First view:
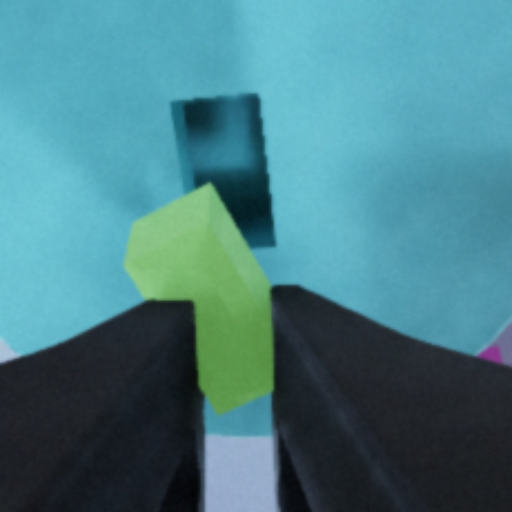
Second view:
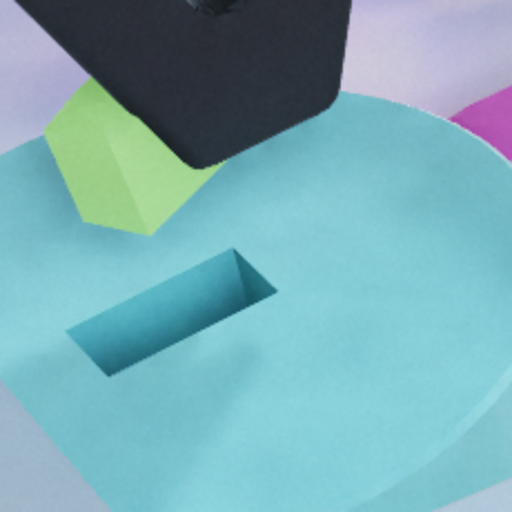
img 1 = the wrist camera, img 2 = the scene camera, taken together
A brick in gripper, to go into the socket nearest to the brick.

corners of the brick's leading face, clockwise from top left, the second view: (83, 221), (201, 107), (268, 120), (150, 236)
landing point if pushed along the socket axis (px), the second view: (209, 293)
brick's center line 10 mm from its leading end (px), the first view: (213, 324)
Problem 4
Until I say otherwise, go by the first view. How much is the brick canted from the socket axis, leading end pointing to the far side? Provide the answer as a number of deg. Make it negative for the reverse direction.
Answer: 7
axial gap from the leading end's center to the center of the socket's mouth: 13 mm
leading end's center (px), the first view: (215, 275)
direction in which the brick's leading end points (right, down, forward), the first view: [0.10, -0.40, 0.91]
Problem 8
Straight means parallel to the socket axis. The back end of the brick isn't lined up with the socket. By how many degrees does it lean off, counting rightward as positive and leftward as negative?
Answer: +3°
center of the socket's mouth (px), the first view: (224, 176)
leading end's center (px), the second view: (176, 170)
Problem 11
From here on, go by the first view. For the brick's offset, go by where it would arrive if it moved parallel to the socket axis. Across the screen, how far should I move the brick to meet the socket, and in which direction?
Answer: 1 mm to the left
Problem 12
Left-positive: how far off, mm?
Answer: -1 mm
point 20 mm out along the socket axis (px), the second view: (118, 123)
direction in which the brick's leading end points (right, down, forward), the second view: [0.34, 0.80, 0.49]
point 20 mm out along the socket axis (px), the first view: (203, 277)
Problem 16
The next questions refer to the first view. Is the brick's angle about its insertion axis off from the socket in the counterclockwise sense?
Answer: Yes.
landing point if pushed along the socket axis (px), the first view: (227, 209)
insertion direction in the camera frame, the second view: [0.22, 0.82, 0.54]
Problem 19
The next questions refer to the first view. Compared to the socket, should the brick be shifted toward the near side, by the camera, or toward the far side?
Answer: Toward the near side, 4 mm.
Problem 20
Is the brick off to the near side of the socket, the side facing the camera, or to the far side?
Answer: far
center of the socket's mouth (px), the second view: (171, 311)
